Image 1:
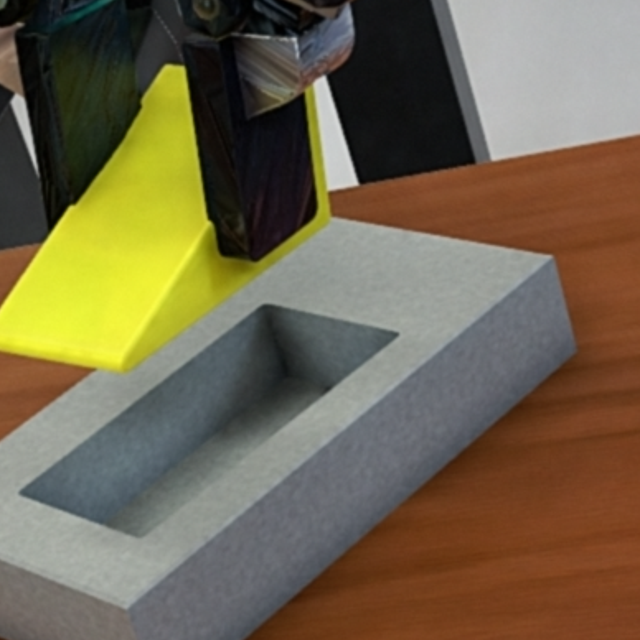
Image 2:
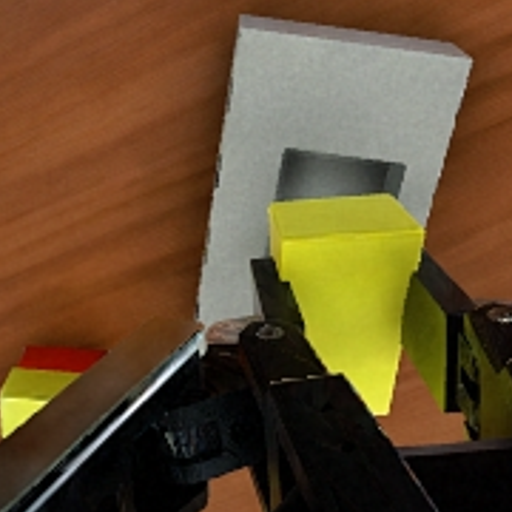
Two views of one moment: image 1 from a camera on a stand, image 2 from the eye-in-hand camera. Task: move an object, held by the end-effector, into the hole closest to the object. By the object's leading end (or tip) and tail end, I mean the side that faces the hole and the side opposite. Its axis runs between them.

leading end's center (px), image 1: (162, 285)
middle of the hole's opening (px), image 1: (209, 413)
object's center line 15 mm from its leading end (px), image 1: (148, 201)
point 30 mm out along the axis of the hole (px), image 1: (158, 261)
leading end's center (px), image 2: (331, 309)
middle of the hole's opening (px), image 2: (322, 257)
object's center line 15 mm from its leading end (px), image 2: (344, 338)
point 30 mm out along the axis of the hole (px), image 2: (335, 318)
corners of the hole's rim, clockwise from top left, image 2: (284, 147), (406, 164), (356, 355), (248, 340)
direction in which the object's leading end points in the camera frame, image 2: [0.00, -0.26, 0.96]
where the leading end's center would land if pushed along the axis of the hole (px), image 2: (321, 259)
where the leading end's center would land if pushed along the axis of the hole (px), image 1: (206, 414)
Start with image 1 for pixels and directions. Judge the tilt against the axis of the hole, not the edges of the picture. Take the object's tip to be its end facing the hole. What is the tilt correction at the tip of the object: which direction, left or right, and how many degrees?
Right, 8°
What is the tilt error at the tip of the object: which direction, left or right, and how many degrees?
Left, 8°
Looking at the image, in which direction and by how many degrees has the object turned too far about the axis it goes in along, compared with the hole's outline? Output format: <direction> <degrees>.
counterclockwise 11
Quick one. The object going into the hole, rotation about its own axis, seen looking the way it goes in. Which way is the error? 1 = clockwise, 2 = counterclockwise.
2
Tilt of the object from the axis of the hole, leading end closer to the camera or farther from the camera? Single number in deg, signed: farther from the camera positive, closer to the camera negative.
-2
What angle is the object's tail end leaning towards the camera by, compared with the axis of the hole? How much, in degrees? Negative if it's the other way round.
-2
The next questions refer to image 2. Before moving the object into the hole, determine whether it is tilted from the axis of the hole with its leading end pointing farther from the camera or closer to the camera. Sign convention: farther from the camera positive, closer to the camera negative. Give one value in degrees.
6
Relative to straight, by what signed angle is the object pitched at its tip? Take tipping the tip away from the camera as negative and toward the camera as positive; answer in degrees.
-6°
